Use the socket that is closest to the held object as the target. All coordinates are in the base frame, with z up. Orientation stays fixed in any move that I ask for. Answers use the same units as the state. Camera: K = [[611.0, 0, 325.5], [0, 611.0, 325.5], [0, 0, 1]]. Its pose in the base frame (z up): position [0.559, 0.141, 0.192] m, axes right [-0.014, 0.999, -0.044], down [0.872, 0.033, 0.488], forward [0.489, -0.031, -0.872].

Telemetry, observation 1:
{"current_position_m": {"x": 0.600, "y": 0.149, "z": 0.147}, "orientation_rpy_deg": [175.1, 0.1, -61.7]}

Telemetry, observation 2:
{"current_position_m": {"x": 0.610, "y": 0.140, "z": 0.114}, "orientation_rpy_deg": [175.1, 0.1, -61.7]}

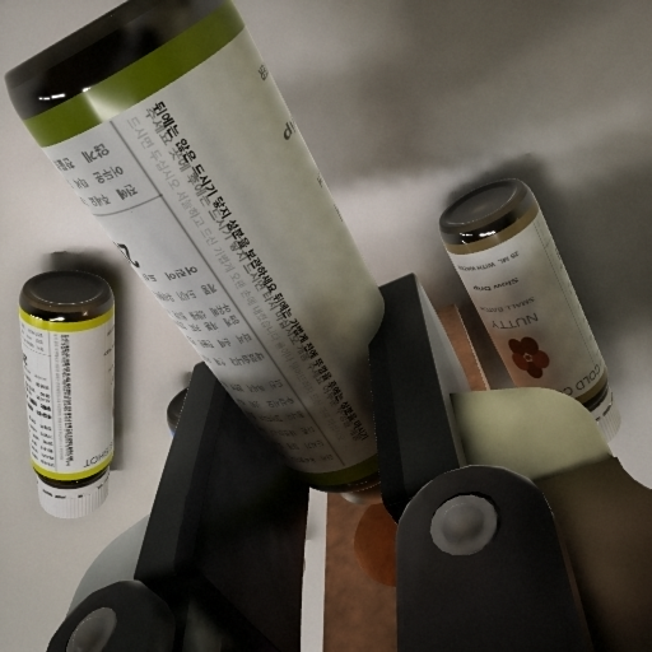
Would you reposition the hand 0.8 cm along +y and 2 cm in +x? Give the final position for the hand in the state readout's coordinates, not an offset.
{"x": 0.630, "y": 0.148, "z": 0.114}
